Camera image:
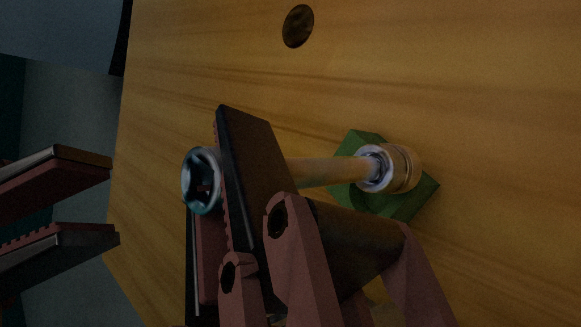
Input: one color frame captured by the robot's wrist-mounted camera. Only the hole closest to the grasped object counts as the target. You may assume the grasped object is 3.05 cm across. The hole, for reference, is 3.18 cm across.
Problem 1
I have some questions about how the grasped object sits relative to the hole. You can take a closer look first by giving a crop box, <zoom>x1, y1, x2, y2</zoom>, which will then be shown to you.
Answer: <zoom>220, 0, 520, 300</zoom>
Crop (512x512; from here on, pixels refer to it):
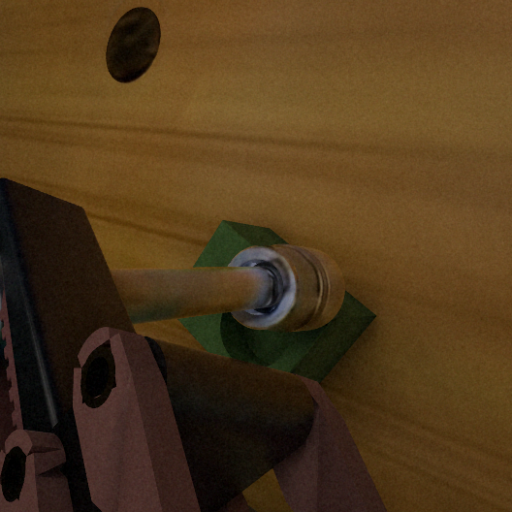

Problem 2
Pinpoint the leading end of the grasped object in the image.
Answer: (304, 288)

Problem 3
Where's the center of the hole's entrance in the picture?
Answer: (252, 329)

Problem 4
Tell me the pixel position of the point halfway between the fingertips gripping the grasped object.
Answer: (14, 253)

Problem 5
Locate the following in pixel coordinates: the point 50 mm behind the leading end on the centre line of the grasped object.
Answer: (235, 286)

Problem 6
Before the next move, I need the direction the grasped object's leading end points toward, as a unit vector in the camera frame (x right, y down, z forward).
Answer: [0.67, 0.03, 0.75]

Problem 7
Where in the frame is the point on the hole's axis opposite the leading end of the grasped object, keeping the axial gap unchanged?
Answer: (247, 329)

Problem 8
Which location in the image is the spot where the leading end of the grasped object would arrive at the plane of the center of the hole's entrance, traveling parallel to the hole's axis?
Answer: (309, 289)

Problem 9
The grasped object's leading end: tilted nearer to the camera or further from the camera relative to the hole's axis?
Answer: further

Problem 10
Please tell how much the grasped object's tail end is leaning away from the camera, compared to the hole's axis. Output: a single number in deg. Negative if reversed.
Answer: -3.4

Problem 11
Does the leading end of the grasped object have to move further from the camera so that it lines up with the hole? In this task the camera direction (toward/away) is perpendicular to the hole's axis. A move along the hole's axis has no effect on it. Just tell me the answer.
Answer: yes

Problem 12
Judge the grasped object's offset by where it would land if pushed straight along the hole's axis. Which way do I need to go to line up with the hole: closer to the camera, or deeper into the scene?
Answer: Deeper into the scene.

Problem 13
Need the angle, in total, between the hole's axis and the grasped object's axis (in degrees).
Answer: 3.4°
